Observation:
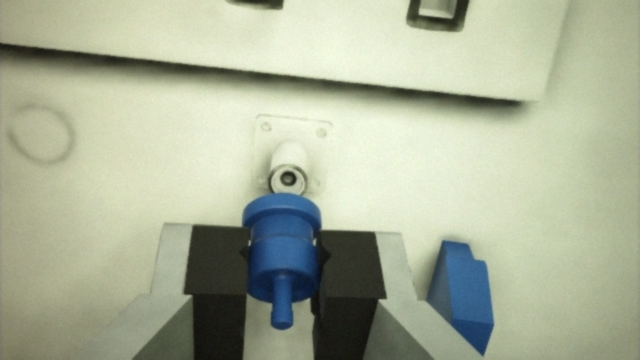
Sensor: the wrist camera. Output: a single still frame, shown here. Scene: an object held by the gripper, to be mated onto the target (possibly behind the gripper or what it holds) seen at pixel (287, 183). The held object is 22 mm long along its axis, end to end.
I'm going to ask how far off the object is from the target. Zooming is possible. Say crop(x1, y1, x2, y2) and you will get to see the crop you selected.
crop(170, 130, 400, 360)
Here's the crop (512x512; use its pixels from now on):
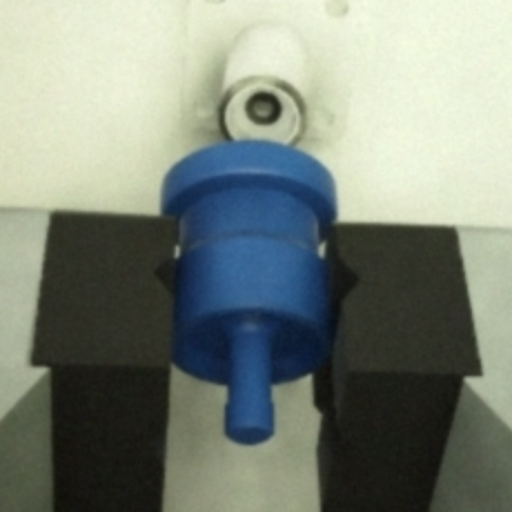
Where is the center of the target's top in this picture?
(262, 118)
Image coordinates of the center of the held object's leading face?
(249, 188)
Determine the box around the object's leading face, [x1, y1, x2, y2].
[160, 136, 336, 236]
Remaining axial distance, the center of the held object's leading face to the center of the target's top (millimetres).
14.1 mm
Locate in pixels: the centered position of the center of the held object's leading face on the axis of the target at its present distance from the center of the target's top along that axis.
(254, 188)
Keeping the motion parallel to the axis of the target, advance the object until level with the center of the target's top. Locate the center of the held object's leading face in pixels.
(257, 118)
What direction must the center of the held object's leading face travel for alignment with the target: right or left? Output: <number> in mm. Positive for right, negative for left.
0.4
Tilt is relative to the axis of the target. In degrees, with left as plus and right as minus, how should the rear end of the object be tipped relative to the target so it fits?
+6°
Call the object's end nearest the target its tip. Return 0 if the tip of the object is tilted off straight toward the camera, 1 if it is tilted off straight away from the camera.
0
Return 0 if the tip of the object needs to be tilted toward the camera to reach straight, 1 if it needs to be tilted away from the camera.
1
